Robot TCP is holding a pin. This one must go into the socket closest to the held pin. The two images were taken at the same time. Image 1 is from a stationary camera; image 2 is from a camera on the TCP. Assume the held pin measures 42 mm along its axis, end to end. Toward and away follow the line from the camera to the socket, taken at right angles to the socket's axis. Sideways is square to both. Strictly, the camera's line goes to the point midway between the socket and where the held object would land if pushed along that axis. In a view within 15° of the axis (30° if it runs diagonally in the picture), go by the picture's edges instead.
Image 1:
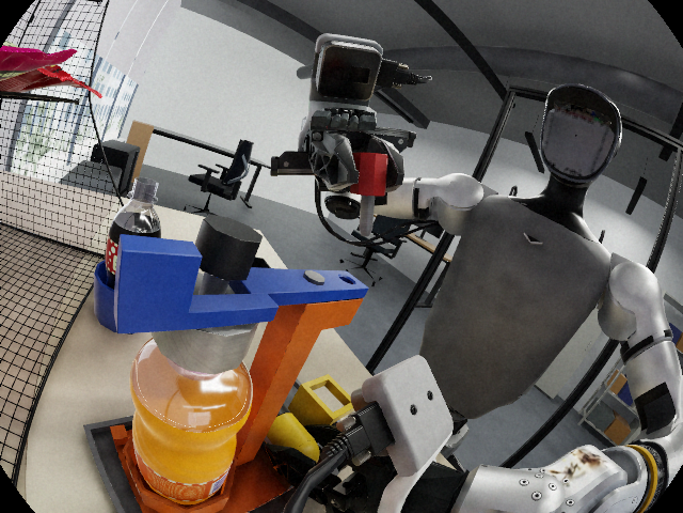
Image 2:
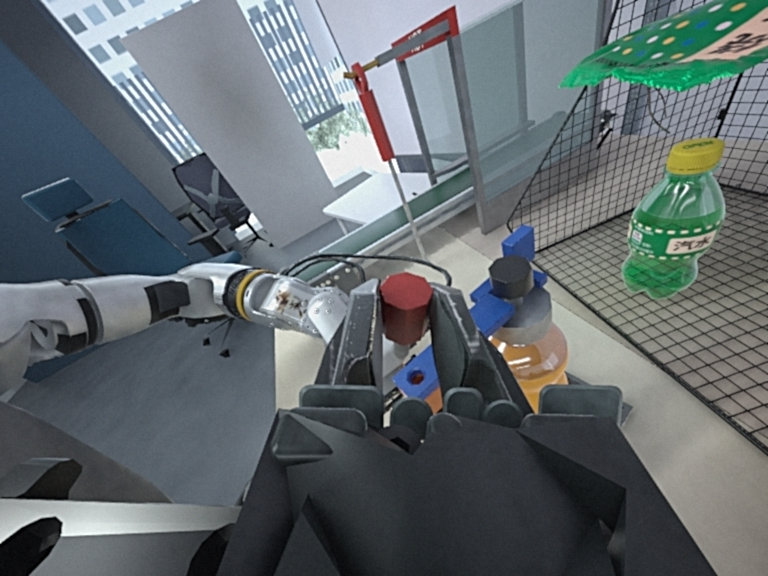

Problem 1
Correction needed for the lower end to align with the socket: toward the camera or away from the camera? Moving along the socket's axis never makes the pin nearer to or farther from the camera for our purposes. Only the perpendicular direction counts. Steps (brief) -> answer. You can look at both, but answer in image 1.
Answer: Image 1: lower end at (365, 235), socket at (347, 279)
Image 2: lower end at (400, 356), socket at (416, 376)
Let g be the gap along the axis, d the offset away from image 1's camera, and s the offset to the right in image 1
s ≈ -1.6 mm
In image 1 it looks 24.2 mm out along the axis: 0.95 g + 0.32 d = 24.2
In image 2 it looks 10.6 mm out along the axis: 0.55 g - 0.58 d + 0.6 s = 10.6
Solving: g = 24.4 mm, d = 3.2 mm
Final answer: toward
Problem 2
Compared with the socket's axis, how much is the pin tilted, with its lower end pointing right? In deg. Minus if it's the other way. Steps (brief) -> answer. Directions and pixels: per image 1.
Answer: Lower end at (365, 235)
30 mm back along its center line: (369, 177)
If it were straight, that would be at (390, 183)
The difference has a component of 22.0 px left
At about 1.99 px/mm, that's 22.0 / 1.99 = 11.1 mm
Its back end leans asin(11.1 / 30) = 22° that way, so its lower end points right
Final answer: 22
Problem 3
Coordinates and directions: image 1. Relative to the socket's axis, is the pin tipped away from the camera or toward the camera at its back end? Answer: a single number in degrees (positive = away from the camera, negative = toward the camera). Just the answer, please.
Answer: -5
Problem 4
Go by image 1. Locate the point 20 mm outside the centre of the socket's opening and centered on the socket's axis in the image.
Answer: (363, 245)
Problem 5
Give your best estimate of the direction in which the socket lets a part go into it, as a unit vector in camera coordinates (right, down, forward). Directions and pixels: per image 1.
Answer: [-0.42, 0.87, 0.25]
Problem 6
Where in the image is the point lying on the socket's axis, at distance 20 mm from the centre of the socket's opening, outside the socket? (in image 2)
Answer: (403, 354)
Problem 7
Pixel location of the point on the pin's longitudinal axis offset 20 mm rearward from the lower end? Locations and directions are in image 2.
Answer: (403, 328)
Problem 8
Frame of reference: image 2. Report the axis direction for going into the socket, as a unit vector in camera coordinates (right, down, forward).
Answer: [0.37, 0.70, 0.61]
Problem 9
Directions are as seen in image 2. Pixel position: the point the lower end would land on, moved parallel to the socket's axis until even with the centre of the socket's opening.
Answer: (417, 382)
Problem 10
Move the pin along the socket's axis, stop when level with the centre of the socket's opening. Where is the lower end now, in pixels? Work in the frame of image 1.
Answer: (345, 276)
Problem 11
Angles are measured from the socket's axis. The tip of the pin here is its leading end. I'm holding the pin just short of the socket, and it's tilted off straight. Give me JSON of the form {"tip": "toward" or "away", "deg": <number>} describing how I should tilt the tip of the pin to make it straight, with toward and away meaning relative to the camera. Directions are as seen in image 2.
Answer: {"tip": "toward", "deg": 12}
